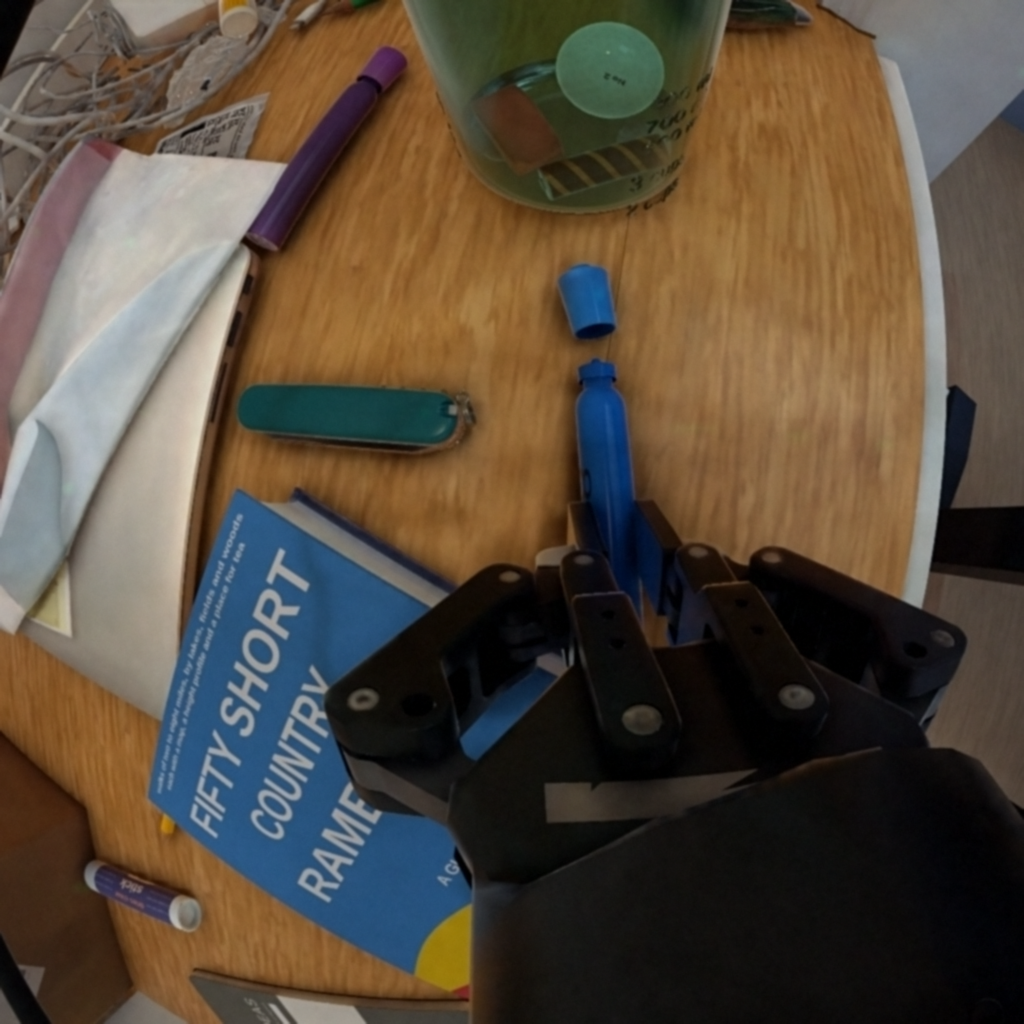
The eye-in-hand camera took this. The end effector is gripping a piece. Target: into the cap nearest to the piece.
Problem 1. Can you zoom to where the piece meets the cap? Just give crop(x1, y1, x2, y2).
crop(450, 280, 690, 520)
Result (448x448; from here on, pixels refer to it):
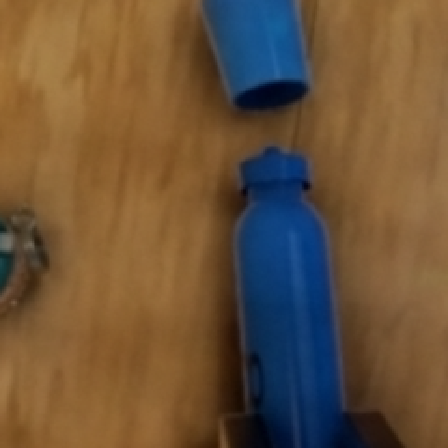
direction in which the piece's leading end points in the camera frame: [-0.07, -1.00, 0.02]
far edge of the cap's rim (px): (274, 108)
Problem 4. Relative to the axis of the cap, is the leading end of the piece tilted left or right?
right
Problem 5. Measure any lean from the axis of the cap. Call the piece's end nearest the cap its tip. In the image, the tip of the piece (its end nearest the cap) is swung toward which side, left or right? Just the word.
right
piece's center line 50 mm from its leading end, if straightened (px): (325, 416)
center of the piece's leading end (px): (271, 145)
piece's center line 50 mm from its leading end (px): (296, 419)
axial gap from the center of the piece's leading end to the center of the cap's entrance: 9.5 mm
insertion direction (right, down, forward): [-0.17, -0.98, 0.03]
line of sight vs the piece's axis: 73°
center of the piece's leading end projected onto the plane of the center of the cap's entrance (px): (260, 97)
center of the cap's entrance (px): (271, 96)
